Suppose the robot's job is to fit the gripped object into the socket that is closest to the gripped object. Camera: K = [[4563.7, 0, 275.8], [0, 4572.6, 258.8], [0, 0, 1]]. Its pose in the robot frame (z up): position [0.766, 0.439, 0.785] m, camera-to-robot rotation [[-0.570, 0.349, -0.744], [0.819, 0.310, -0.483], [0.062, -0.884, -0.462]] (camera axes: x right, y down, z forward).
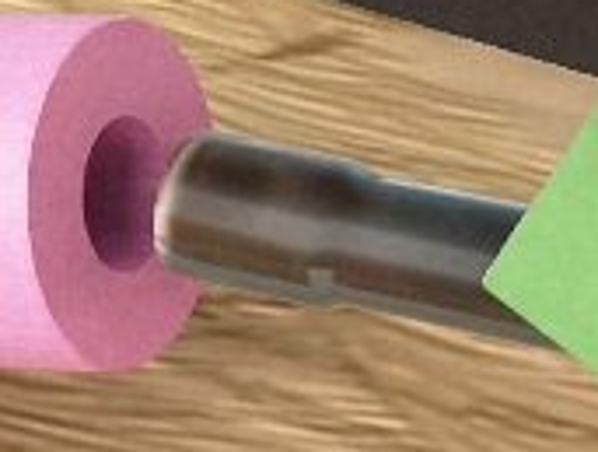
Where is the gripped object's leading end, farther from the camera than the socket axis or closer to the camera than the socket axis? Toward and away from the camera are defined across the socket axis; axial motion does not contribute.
Closer

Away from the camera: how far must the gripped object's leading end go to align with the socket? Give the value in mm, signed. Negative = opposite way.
+1.7

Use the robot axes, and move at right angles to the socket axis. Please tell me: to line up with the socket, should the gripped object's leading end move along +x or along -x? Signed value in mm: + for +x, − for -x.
-1.7

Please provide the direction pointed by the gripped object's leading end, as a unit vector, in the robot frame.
[0.12, -0.99, -0.08]

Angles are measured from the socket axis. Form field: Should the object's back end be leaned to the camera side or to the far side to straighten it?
The back end should be leaned 5° to the camera side.

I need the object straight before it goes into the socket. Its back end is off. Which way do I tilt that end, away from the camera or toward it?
Toward the camera.

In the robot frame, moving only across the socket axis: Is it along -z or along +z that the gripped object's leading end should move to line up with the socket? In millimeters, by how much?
-z, 0.1 mm

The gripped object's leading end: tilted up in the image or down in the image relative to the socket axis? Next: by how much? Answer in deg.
Up, 9 deg

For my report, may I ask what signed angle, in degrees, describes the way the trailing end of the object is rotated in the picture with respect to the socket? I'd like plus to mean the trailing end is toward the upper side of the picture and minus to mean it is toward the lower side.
-9°
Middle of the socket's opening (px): [126, 194]
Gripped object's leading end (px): [188, 201]
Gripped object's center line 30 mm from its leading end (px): [467, 262]
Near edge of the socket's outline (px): [82, 192]
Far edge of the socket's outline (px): [168, 195]
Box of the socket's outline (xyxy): [82, 115, 168, 273]
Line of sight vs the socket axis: 57 deg
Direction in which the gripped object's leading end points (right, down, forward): [-0.88, -0.19, 0.43]
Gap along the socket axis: 8.3 mm
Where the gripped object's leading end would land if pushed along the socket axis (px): [116, 199]
